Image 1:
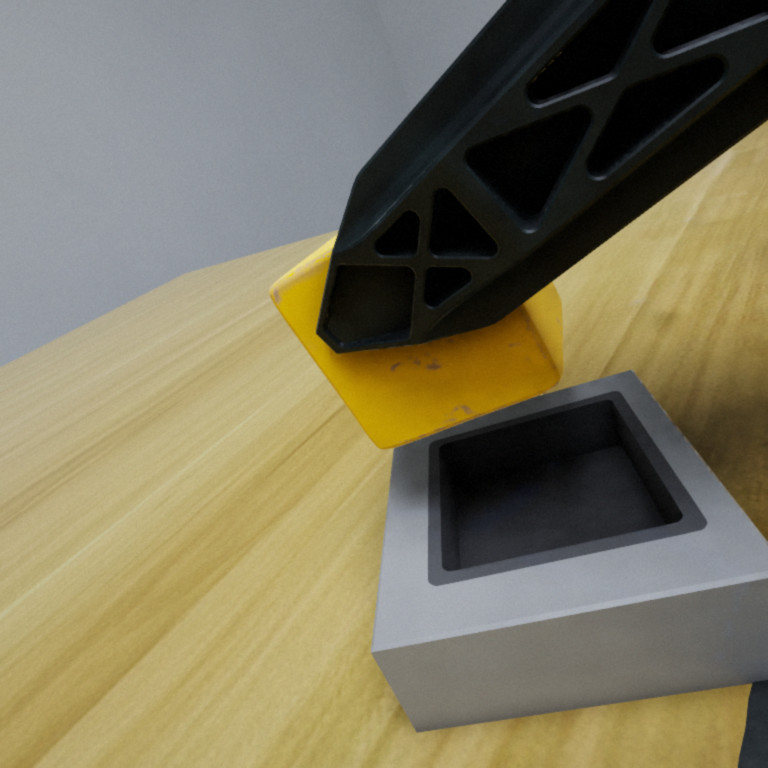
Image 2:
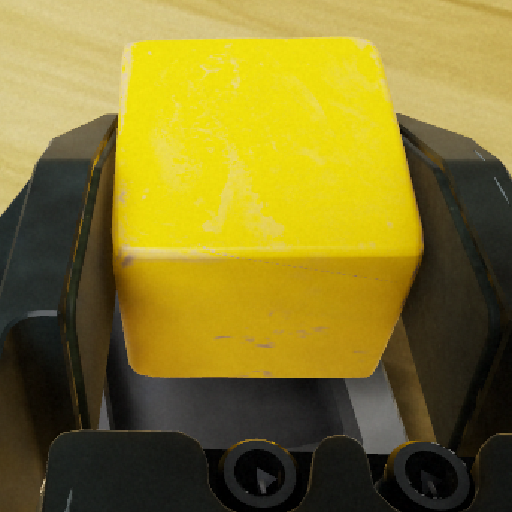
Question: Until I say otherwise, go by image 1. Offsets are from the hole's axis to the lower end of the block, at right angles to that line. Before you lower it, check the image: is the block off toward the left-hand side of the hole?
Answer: Yes
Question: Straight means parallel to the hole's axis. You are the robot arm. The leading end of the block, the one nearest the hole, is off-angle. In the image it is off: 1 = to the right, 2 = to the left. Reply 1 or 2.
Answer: 1
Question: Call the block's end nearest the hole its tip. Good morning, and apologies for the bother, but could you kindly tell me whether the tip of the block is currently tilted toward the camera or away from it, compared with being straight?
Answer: Toward
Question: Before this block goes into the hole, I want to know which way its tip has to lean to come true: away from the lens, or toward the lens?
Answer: Away from the lens
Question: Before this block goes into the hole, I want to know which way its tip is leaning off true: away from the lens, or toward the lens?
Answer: Toward the lens
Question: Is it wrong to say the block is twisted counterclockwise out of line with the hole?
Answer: Yes
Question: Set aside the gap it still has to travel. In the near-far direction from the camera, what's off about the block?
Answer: It's too far from the camera.
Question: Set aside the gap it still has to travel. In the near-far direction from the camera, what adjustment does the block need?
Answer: Move it nearer the camera.
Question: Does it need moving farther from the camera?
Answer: No.
